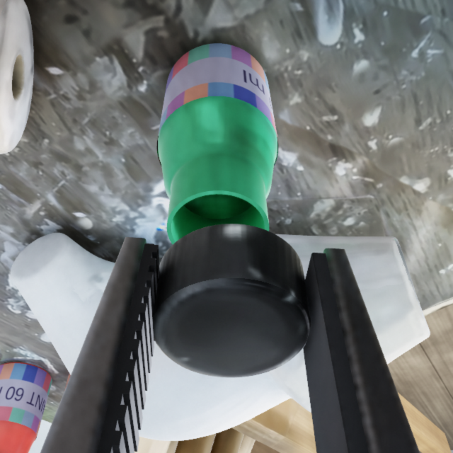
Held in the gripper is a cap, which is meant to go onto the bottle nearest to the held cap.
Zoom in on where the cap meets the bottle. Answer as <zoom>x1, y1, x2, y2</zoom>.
<zoom>100, 130, 330, 360</zoom>
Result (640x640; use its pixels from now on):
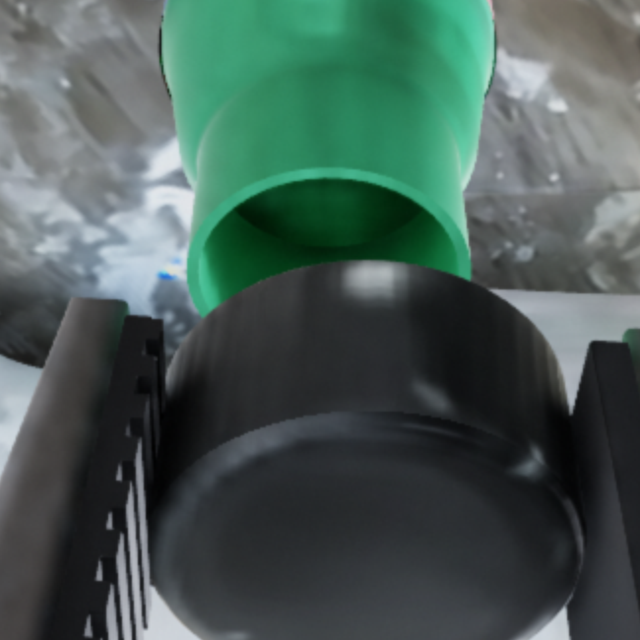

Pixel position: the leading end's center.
(364, 411)

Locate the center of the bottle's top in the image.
(329, 278)

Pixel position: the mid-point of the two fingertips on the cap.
(369, 414)

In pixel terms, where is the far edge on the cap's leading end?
(364, 537)

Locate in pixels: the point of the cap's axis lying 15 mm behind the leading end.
(365, 548)

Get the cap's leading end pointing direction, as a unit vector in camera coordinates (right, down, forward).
[0.00, -0.65, 0.76]

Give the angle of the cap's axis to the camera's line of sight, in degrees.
47°

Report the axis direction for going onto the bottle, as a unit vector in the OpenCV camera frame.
[-0.02, -0.69, 0.72]

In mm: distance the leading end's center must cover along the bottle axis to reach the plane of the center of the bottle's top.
17 mm

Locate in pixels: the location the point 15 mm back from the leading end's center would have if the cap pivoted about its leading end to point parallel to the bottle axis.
(368, 554)

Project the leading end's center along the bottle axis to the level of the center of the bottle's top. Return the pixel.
(360, 276)

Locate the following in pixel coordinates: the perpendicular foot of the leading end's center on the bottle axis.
(329, 412)

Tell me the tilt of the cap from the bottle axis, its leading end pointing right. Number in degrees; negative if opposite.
1

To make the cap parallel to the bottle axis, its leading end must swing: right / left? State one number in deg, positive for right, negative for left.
-1

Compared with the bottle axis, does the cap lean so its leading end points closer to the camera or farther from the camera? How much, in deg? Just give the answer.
farther, 3°

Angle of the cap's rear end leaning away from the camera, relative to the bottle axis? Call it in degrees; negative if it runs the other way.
-3
